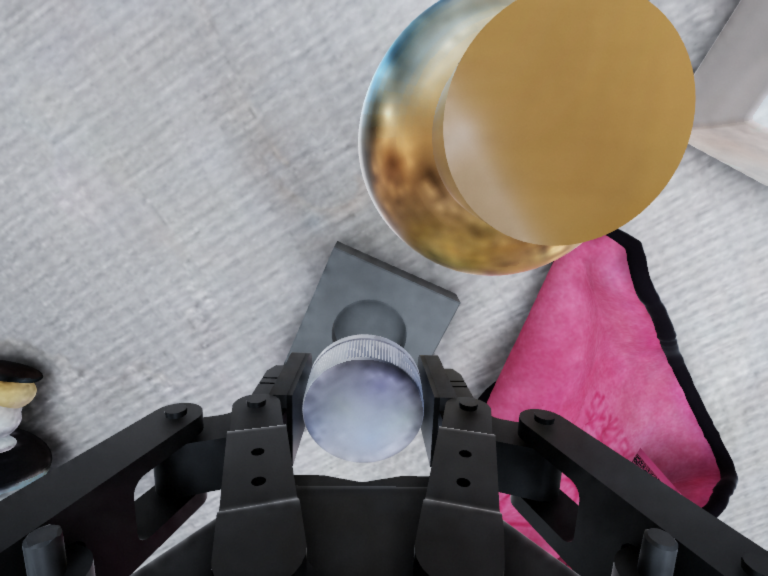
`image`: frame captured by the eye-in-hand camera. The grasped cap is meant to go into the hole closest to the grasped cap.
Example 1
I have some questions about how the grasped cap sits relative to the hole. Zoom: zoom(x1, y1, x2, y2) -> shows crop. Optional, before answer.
zoom(240, 200, 520, 480)
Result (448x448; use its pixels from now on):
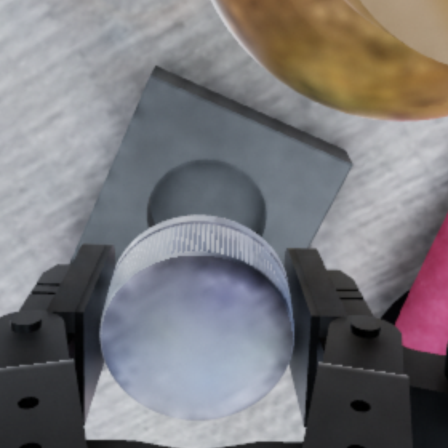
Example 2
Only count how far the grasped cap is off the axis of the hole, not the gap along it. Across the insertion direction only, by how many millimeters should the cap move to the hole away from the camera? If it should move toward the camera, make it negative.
+14.2 mm
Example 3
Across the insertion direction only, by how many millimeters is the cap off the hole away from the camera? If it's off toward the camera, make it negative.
-14.2 mm
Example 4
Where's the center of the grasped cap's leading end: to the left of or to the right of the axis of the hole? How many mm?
right, 0.3 mm
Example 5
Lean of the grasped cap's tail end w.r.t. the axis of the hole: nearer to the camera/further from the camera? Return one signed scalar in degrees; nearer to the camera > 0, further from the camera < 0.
-0.7
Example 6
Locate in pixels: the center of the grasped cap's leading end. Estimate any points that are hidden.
(200, 296)
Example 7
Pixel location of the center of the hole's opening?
(206, 216)
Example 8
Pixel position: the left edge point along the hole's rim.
(146, 210)
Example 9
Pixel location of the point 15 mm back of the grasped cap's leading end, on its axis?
(197, 334)
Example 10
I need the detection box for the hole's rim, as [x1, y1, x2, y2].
[147, 159, 266, 270]
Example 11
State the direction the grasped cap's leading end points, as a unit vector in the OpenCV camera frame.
[-0.01, -0.30, 0.95]
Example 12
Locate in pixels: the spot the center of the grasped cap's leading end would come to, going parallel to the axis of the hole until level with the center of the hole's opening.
(210, 177)
